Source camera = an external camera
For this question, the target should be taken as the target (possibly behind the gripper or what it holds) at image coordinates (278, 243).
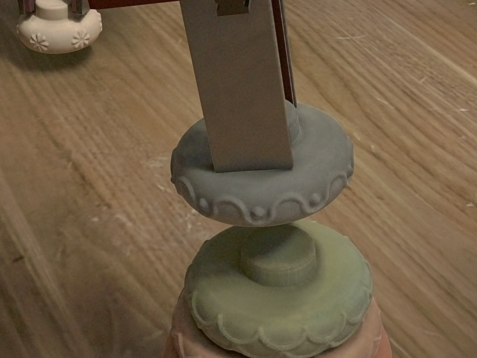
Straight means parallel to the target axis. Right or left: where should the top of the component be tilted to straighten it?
right
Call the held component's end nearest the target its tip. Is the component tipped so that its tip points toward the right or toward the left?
Its tip points toward the right.
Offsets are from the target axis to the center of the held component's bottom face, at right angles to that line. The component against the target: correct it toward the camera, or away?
toward the camera
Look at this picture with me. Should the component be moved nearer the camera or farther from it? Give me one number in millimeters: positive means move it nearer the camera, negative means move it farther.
+5.4 mm
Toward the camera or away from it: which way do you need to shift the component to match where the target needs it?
Toward
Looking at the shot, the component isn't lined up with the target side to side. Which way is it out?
Left
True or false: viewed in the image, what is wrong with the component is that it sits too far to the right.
False
